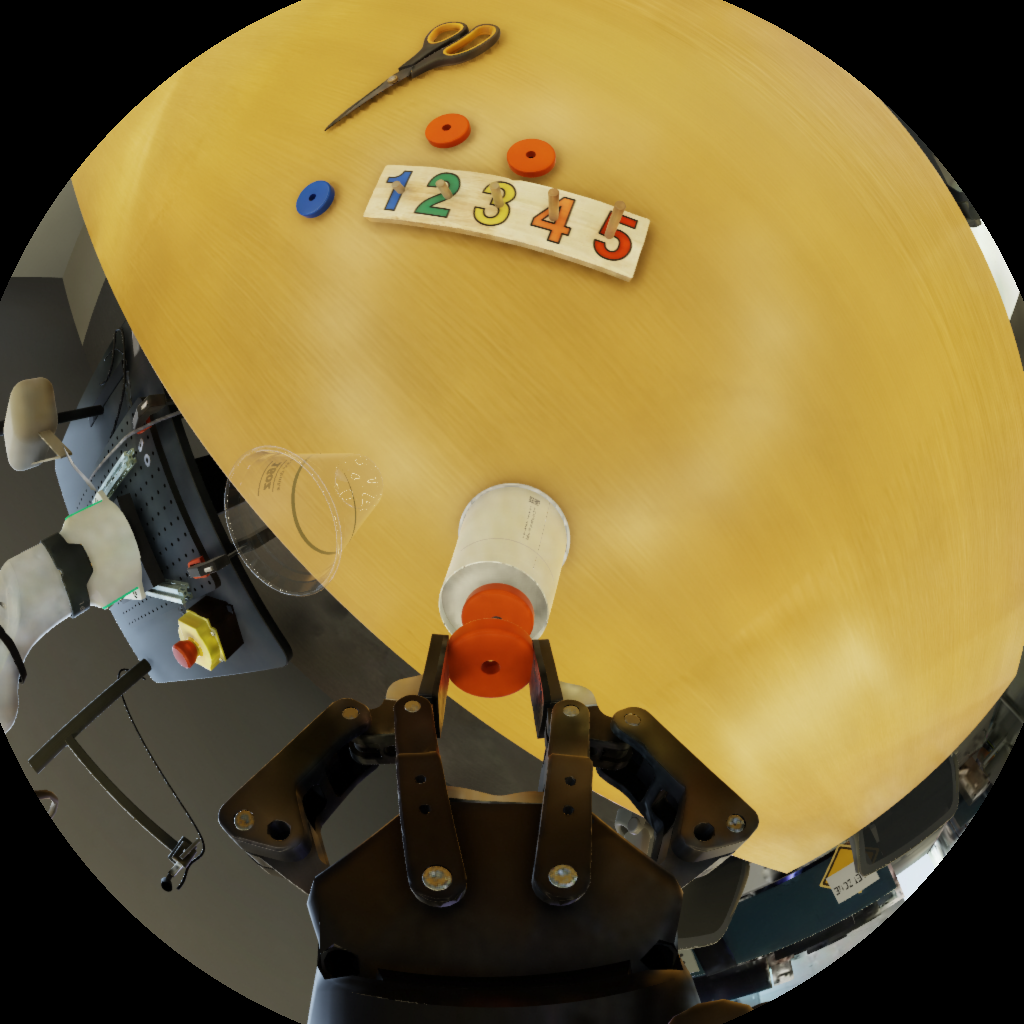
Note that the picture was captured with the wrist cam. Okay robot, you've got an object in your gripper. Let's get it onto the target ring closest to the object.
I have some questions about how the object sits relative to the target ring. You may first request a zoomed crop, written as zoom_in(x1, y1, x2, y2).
zoom_in(400, 510, 590, 700)
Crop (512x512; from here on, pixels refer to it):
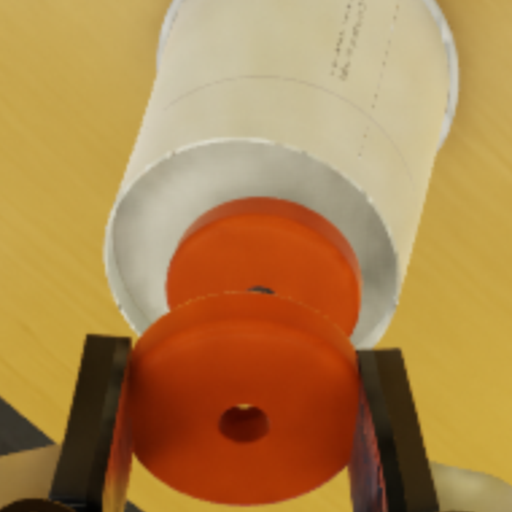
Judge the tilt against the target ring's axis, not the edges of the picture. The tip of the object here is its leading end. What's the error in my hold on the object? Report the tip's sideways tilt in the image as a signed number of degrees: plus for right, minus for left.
-8.9°
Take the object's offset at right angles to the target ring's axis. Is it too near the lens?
Yes
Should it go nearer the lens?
No
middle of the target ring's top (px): [260, 304]
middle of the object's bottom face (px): [244, 384]
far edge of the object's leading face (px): [222, 467]
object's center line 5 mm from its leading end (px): [244, 404]
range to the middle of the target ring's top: 19.6 cm
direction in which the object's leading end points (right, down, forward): [-0.05, -0.31, 0.95]
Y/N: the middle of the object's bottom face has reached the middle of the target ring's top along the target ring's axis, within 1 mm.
no
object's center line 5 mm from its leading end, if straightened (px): [238, 404]
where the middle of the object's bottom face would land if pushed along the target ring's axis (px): [272, 270]
